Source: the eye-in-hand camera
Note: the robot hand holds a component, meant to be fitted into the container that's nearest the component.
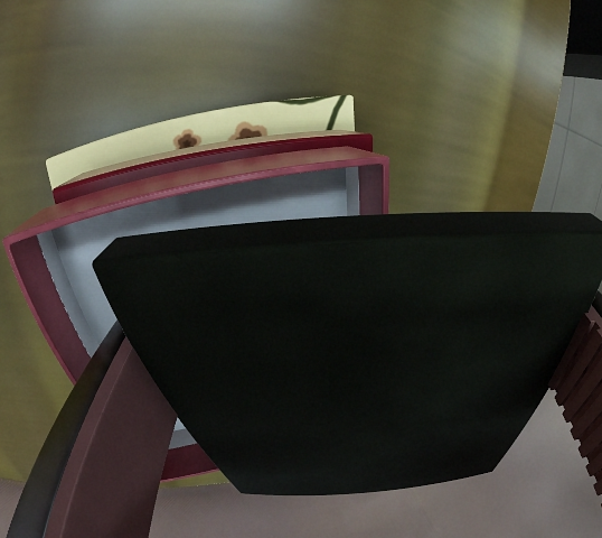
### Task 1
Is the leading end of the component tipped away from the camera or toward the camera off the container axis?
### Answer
Toward

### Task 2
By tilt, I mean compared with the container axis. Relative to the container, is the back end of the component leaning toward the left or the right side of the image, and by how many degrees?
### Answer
Toward the left side, 21 degrees

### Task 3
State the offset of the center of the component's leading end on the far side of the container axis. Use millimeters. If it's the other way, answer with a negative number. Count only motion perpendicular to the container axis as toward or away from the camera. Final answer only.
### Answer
4

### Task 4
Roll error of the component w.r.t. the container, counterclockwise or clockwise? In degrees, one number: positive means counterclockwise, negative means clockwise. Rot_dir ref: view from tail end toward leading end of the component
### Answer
1

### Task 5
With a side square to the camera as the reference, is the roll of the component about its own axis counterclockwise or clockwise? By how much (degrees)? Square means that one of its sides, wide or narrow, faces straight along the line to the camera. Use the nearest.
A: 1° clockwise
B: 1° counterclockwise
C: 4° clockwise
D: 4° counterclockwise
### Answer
C
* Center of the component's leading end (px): (366, 396)
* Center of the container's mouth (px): (231, 367)
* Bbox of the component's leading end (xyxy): [115, 211, 590, 471]
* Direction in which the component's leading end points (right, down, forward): [-0.08, -0.53, 0.84]
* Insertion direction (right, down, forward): [-0.42, -0.42, 0.80]
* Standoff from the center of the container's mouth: 19 mm
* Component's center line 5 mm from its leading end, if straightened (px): (377, 413)
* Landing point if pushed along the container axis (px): (332, 343)
